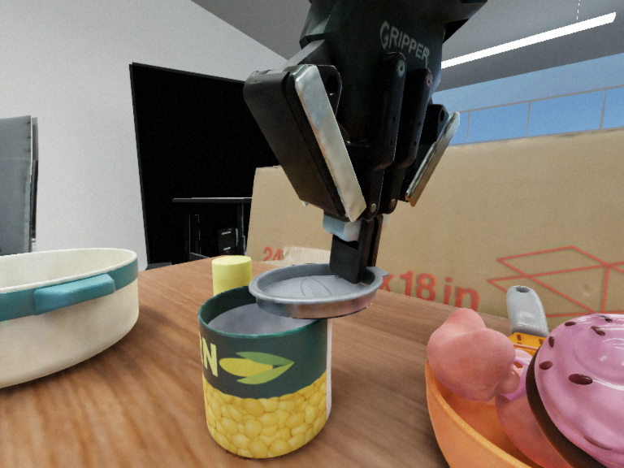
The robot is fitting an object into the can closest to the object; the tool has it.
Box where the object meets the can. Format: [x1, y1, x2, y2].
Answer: [100, 98, 470, 468]
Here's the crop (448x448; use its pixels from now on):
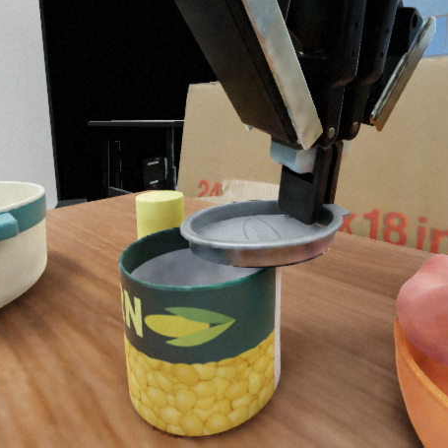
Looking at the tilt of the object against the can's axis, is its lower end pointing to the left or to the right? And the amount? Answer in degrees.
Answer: 1° right
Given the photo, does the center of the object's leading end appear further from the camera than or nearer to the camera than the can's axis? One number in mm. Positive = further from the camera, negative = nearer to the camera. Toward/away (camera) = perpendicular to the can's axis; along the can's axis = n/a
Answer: 1.2
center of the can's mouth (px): (203, 248)
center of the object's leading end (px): (261, 238)
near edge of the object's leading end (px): (270, 270)
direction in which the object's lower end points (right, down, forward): [0.03, 0.99, 0.13]
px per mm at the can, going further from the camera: 1.0
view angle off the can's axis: 68°
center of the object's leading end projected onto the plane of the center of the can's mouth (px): (261, 245)
